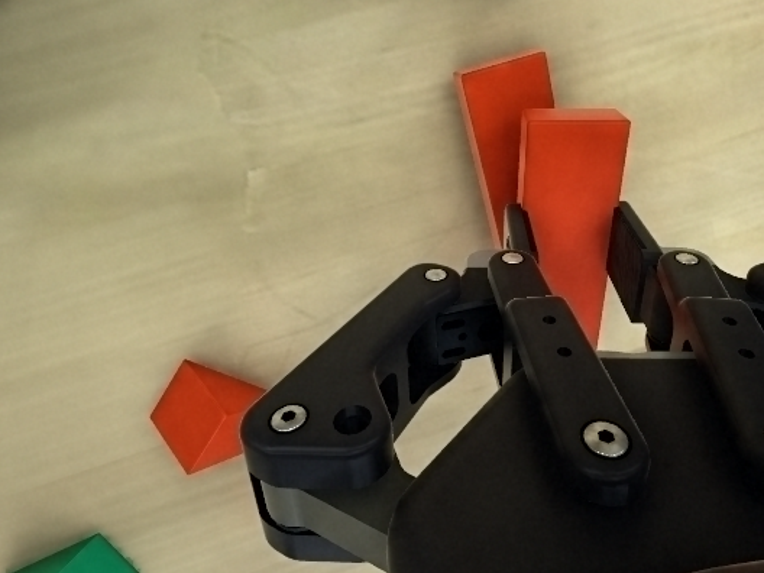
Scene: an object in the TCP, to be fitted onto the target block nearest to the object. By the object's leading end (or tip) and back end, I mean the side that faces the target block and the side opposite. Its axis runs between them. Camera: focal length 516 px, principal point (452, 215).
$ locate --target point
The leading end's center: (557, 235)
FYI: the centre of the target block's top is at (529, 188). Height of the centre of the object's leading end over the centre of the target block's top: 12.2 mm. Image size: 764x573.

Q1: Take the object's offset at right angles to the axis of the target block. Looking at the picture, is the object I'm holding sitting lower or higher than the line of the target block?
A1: lower
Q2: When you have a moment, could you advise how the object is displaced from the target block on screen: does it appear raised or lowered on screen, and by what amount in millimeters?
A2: Lowered, 14 mm
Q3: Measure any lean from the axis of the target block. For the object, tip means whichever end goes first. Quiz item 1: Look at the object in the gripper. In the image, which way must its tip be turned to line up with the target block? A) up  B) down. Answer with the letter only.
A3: B
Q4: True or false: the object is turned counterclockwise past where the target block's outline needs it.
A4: False
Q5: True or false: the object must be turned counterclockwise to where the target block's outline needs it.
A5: True
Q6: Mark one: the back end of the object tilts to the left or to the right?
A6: left
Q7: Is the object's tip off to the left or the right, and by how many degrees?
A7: The right, 12°
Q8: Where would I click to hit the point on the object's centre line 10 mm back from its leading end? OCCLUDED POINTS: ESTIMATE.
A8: (563, 249)
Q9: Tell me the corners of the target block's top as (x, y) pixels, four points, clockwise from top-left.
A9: (459, 74), (547, 49), (587, 281), (514, 306)
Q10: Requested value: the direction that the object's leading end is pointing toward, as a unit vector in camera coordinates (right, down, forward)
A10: [0.00, -0.44, 0.90]
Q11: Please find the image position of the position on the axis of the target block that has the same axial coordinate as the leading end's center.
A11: (542, 198)
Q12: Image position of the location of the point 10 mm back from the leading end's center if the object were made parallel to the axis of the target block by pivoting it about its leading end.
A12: (569, 246)
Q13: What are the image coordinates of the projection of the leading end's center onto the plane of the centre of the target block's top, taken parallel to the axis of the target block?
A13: (544, 222)
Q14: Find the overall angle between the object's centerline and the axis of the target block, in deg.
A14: 13°
